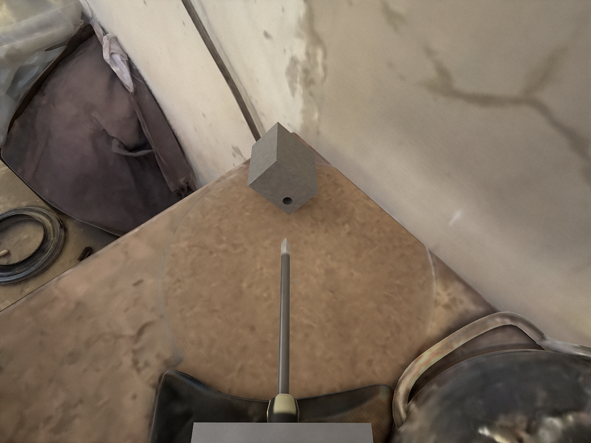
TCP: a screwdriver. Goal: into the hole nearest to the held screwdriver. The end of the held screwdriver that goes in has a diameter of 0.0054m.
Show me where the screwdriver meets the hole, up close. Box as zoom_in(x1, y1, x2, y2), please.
zoom_in(210, 170, 340, 300)
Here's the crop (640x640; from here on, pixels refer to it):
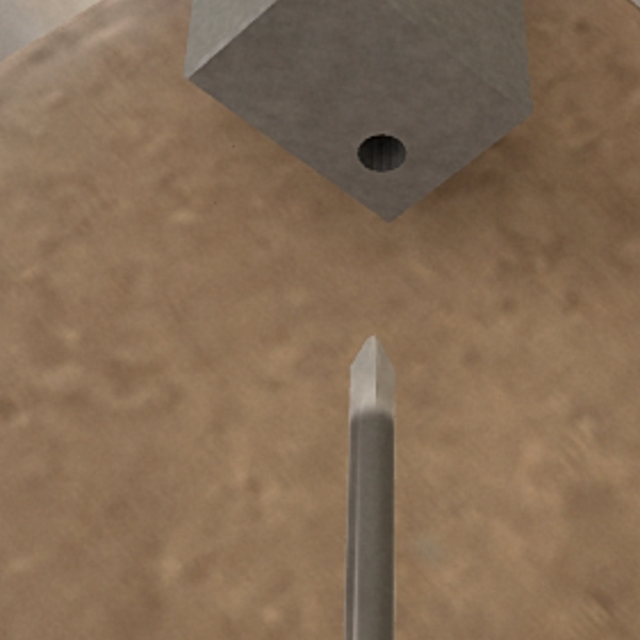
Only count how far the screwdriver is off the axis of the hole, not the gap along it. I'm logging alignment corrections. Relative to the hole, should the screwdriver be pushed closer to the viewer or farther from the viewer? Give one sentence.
It should be pushed closer to the viewer.
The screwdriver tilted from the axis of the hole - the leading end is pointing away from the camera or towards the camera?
Towards
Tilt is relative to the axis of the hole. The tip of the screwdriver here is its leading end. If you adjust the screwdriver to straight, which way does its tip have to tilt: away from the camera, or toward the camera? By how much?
Away from the camera, 2 degrees
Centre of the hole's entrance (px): [382, 153]
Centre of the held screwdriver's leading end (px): [373, 338]
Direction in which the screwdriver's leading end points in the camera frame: [-0.01, -0.71, 0.71]
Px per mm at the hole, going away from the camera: 5.7
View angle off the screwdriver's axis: 47°
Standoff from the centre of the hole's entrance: 32.6 mm
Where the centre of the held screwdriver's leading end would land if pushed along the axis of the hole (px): [374, 163]
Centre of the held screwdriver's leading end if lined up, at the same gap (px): [381, 328]
